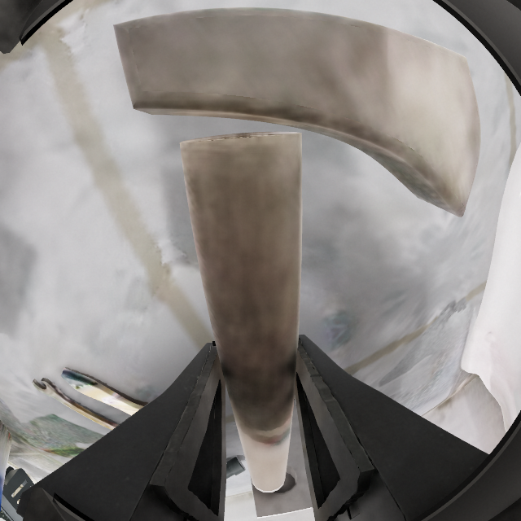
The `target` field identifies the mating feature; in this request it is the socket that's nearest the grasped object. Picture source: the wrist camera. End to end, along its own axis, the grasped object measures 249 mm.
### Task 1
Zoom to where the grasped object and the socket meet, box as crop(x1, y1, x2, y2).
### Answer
crop(220, 421, 320, 521)
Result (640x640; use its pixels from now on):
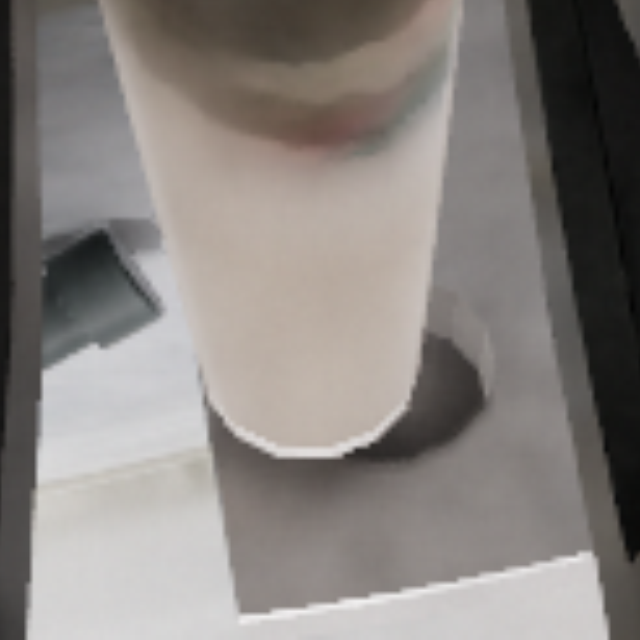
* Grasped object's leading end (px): [310, 365]
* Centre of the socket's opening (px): [384, 367]
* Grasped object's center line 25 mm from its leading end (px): [300, 312]
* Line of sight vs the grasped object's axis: 15 degrees
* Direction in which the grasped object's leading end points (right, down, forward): [0.07, 0.87, 0.48]
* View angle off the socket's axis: 15 degrees

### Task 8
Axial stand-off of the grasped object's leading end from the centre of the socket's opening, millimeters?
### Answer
Unclear when looking along the axis: about 0 to 19 mm. A look from the side would settle it.
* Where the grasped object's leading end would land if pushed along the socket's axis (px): [312, 378]
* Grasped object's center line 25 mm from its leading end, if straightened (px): [301, 312]

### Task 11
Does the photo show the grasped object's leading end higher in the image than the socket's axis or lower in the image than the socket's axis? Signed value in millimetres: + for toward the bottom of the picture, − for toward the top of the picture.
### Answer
1.2
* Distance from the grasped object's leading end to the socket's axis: 8.9 mm
